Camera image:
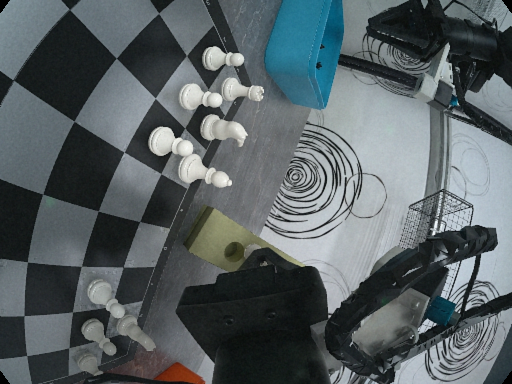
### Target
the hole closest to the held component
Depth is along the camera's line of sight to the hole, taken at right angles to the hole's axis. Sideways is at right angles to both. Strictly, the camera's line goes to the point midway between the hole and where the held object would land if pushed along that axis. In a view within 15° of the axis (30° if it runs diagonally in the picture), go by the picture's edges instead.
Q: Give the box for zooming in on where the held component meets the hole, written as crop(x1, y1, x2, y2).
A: crop(190, 200, 290, 300)
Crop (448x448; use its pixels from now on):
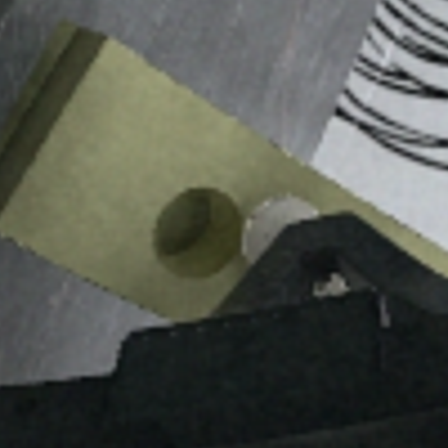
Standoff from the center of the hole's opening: 6.4 mm
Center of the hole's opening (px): (198, 233)
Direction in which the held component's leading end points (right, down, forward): [-0.50, -0.12, 0.86]
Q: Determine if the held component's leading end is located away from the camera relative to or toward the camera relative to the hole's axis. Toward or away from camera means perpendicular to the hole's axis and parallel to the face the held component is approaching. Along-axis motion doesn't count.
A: Away
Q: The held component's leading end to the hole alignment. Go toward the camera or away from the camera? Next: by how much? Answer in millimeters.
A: Toward, 12.3 mm
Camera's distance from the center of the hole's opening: 21.0 cm
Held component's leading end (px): (276, 232)
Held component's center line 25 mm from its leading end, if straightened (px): (337, 266)
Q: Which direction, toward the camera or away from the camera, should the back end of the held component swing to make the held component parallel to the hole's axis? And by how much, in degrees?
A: Toward, 3°
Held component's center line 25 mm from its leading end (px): (337, 276)
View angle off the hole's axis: 29°
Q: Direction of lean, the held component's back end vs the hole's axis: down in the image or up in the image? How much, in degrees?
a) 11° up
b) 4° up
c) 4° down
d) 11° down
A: c
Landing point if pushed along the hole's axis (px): (262, 224)
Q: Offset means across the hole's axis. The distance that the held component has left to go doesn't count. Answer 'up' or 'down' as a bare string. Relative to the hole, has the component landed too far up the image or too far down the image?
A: up
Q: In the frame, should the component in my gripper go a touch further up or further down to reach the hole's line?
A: down
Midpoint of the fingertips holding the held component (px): (334, 264)
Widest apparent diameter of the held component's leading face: 82 px
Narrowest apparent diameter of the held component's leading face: 66 px
